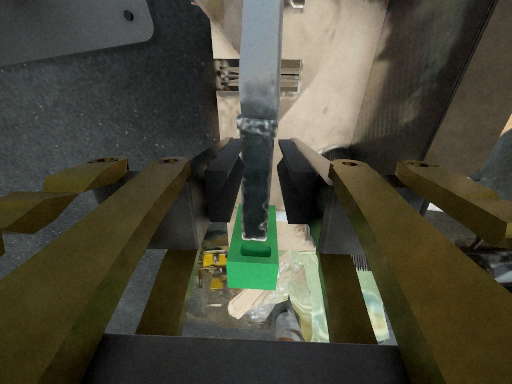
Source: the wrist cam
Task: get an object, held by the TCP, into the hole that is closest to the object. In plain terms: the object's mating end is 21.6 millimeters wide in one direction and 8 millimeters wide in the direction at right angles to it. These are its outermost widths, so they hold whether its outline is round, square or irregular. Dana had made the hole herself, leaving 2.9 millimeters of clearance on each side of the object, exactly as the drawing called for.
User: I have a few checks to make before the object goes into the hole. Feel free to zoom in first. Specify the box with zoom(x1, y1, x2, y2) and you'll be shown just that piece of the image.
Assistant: zoom(180, 150, 310, 280)
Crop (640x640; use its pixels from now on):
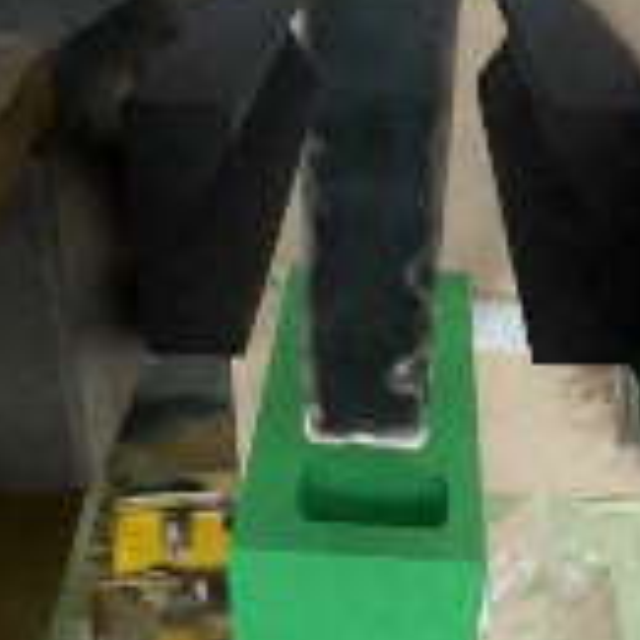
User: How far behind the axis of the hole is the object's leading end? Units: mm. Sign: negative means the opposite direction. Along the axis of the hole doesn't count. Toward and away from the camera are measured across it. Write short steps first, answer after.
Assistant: Leading end at [365, 436], hole at [373, 495]
Gap along the axis ≈ 10.9 mm
Pushed straight in, it lands at [364, 480]
Its miss has a component of 14.1 px away from the viewer
Scale that way ≈ 4.19 px/mm
Offset = 14.1 / 4.19 = 3.4 mm
=> 3.4
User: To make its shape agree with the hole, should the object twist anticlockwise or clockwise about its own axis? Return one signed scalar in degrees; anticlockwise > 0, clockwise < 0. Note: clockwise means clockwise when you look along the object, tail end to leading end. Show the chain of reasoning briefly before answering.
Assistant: Across its leading end, its midline runs from [307, 432] to [424, 441]
Matched to the hole, that would run from [307, 433] to [425, 439]
So it's rolled about 2° clockwise
=> 2
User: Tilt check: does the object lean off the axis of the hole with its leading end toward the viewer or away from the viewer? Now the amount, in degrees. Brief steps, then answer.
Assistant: Leading end at [365, 436]
50 mm back along its center line: [372, 197]
If it were straight, that would be at [375, 192]
The difference has a component of 4.4 px toward the viewer
At about 3.33 px/mm, that's 4.4 / 3.33 = 1.3 mm
Its tail end leans asin(1.3 / 50) = 1° that way, so its leading end points away from the viewer
=> away, 1°
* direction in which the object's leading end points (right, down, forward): [-0.02, 0.85, 0.53]
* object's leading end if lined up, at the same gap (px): [375, 450]
